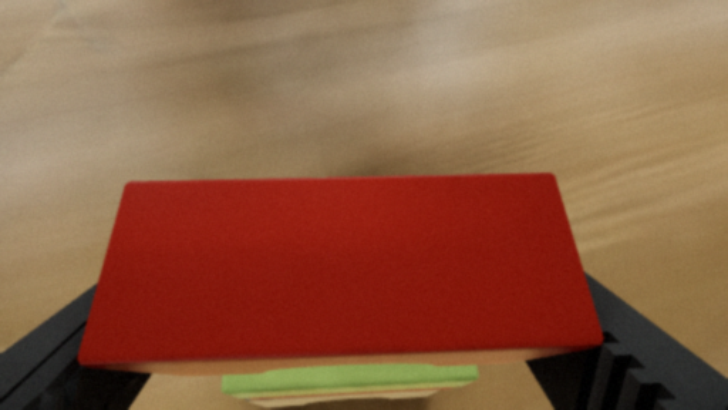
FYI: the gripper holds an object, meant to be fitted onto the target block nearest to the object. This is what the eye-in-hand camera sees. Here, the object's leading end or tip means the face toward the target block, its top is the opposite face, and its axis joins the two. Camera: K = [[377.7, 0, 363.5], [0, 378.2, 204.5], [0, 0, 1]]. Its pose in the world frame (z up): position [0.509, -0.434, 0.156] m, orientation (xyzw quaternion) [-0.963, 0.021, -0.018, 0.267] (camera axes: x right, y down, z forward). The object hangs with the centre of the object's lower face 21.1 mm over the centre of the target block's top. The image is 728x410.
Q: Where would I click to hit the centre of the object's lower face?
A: (348, 304)

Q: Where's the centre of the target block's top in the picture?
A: (349, 320)

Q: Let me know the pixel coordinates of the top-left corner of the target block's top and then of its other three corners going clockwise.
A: (234, 267), (458, 258), (482, 381), (217, 395)

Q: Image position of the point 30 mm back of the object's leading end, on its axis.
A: (345, 255)

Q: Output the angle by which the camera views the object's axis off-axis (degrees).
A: 12°

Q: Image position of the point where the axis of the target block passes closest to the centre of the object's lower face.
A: (349, 293)

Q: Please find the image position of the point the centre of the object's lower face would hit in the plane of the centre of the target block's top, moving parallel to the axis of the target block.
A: (349, 329)

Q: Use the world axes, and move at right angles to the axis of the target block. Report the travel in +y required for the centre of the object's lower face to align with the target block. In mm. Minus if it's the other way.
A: 2.2

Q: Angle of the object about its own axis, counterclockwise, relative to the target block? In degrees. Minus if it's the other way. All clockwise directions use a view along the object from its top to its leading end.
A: -1

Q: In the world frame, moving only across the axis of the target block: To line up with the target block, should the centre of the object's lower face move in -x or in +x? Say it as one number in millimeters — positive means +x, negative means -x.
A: 0.1

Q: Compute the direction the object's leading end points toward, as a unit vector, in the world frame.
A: [0.01, 0.08, -1.00]

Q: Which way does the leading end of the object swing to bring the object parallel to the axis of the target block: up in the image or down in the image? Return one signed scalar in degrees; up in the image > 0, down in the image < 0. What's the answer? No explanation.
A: -5

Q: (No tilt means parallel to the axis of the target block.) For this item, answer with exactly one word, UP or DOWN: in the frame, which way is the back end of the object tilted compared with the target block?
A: DOWN

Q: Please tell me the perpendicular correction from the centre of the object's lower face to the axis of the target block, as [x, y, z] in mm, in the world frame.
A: [0.1, 2.2, 0.0]
